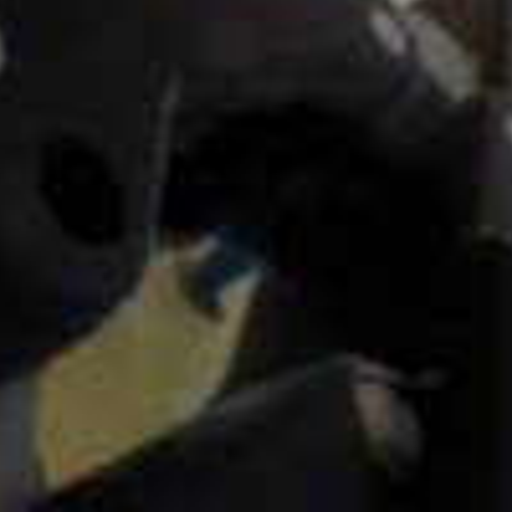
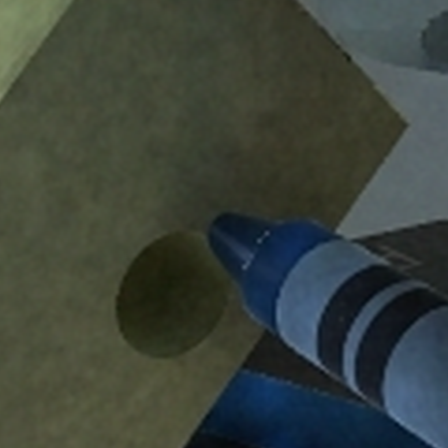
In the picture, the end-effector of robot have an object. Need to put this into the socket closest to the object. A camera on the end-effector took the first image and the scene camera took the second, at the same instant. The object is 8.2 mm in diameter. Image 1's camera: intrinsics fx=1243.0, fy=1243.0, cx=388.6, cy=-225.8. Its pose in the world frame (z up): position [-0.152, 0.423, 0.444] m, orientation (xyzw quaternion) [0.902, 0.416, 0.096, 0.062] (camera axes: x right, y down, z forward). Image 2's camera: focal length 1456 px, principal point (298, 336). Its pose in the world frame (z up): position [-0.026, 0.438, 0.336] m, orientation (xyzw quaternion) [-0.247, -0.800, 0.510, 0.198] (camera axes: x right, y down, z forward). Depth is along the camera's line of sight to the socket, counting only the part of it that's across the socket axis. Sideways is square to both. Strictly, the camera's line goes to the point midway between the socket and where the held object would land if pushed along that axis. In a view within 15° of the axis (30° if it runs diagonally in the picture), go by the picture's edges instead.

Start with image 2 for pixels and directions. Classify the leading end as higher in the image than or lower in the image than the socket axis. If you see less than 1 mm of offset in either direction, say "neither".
Higher
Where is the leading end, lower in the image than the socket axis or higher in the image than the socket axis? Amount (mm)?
5.9 mm higher
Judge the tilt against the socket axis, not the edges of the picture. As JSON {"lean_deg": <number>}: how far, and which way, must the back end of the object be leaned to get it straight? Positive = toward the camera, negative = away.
{"lean_deg": 2}
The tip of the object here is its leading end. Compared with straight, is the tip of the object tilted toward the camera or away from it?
The tip is tilted 2° toward the camera.
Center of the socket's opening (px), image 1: (198, 288)
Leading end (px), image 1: (192, 292)
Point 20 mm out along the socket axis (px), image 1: (313, 192)
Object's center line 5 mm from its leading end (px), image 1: (222, 266)
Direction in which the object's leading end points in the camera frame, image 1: [-0.75, 0.66, -0.02]
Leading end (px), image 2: (219, 228)
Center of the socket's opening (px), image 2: (175, 295)
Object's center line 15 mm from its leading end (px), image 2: (346, 309)
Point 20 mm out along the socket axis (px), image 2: (341, 400)
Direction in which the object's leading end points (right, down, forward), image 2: [-0.60, -0.41, 0.69]
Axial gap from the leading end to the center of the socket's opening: 1.5 mm
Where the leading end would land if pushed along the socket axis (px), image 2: (207, 221)
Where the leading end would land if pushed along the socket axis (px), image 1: (183, 300)
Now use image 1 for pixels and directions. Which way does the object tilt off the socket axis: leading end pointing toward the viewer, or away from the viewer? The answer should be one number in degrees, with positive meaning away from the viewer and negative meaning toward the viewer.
-3
